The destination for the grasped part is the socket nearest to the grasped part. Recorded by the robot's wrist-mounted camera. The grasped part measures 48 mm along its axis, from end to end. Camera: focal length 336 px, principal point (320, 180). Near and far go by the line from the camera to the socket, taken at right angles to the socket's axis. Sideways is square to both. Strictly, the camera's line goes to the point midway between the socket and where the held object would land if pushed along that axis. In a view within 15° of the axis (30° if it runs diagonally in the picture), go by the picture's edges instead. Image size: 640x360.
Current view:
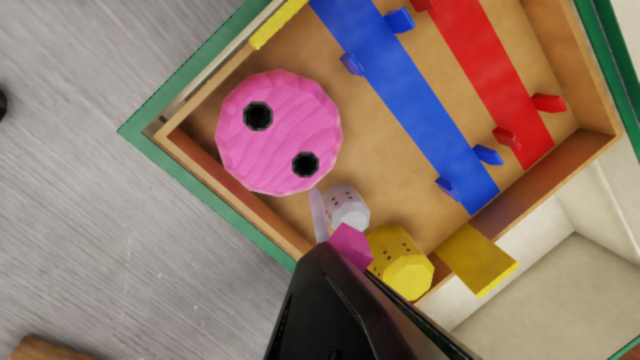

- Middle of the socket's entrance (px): (305, 164)
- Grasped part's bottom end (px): (313, 189)
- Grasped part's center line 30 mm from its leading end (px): (323, 239)
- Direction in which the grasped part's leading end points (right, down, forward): [-0.11, -0.44, 0.89]
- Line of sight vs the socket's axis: 20 degrees
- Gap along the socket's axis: 6 mm
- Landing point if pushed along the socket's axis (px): (310, 182)

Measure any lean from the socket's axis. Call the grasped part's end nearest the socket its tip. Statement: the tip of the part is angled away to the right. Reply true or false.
true

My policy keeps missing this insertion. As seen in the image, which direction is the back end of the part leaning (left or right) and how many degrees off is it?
Left, 7 degrees

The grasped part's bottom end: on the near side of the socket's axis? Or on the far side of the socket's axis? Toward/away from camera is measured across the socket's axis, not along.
Far side

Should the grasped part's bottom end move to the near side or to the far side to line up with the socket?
Near side

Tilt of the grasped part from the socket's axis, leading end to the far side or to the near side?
Near side

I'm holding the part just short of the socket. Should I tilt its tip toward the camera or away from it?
Away from the camera.
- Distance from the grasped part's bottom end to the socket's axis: 7 mm
